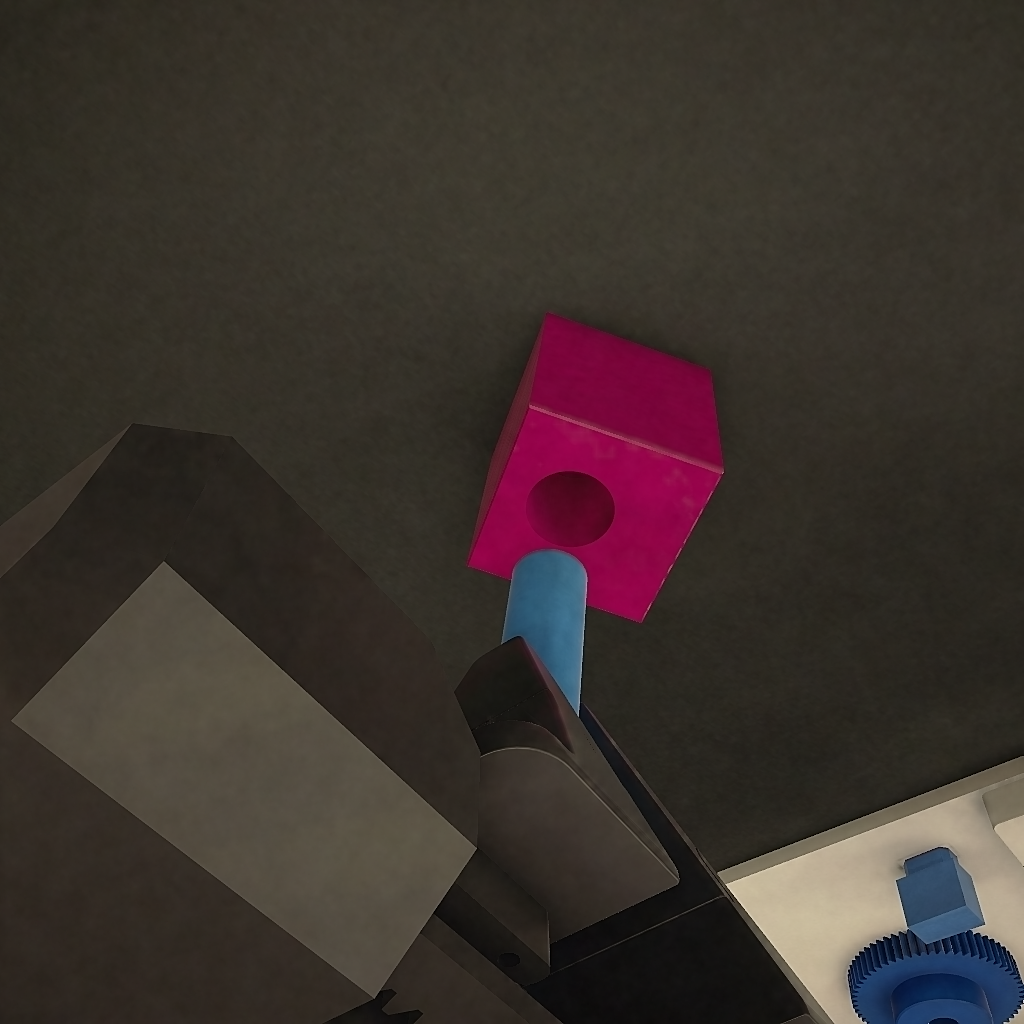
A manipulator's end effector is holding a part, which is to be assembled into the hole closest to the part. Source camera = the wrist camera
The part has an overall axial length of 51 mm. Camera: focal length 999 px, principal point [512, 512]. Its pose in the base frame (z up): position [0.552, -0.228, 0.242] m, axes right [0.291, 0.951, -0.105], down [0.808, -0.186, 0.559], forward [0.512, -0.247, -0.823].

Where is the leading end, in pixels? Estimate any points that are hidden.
[550, 577]

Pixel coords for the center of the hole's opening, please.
[569, 510]

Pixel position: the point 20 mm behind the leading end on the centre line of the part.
[543, 641]

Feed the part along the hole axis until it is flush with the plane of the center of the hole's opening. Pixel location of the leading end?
[557, 517]

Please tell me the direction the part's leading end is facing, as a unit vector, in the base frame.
[-0.02, 0.00, -1.00]

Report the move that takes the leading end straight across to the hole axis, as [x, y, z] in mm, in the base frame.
[-1.4, 3.5, 0.0]

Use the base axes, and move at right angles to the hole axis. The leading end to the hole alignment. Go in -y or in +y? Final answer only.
+y

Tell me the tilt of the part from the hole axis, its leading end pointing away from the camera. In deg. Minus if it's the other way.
-1

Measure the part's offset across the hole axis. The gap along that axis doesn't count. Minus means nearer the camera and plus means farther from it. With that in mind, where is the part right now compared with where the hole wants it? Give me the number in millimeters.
+2.6 mm

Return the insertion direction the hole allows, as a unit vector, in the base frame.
[0.00, 0.00, -1.00]

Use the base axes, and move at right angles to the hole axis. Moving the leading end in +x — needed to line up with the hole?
no

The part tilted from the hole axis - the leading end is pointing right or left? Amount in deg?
0 degrees

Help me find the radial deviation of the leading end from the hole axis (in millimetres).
3.7 mm
